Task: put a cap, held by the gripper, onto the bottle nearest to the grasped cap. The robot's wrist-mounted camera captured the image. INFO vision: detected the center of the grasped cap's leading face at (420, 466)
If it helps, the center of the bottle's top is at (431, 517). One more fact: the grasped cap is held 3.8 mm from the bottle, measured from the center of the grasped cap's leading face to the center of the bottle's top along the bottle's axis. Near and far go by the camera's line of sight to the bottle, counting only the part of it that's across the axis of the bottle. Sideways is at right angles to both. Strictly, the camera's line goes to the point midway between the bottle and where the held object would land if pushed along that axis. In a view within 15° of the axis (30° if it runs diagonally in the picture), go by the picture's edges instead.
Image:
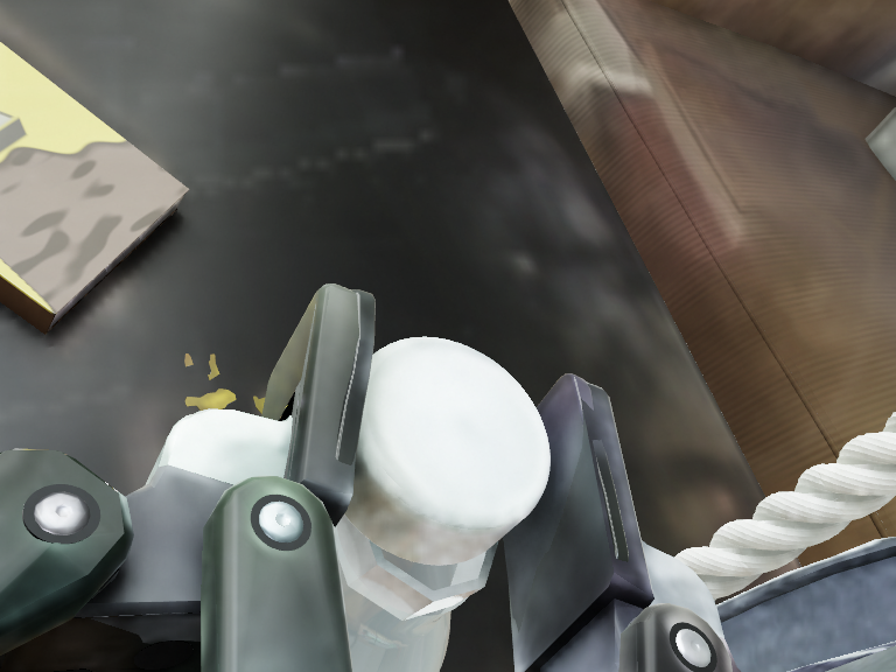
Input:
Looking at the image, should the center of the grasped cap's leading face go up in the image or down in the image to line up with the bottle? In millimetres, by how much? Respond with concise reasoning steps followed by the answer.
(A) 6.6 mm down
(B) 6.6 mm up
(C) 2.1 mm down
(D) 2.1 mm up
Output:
Leading end at (420, 466), bottle at (431, 517)
Gap along the axis ≈ 3.8 mm
Pushed straight on, it lands at (406, 477)
Its miss has a component of 46.6 px up in the image
Scale that way ≈ 7.08 px/mm
Offset = 46.6 / 7.08 = 6.6 mm
So: A
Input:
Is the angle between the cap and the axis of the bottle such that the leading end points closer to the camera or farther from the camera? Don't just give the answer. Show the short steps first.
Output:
If it were straight, the cap would be seen about 42° from end-on
It's seen about 38° from end-on
Its back end leans 42 - 38 = 4° closer to the camera, so its leading end points farther from the camera
So: Farther
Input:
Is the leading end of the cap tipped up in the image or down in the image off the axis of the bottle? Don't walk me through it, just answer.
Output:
Down
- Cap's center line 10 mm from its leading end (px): (451, 430)
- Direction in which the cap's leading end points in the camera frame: [-0.43, 0.57, 0.70]
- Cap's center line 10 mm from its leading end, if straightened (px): (460, 434)
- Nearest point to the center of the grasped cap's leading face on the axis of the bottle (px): (445, 506)
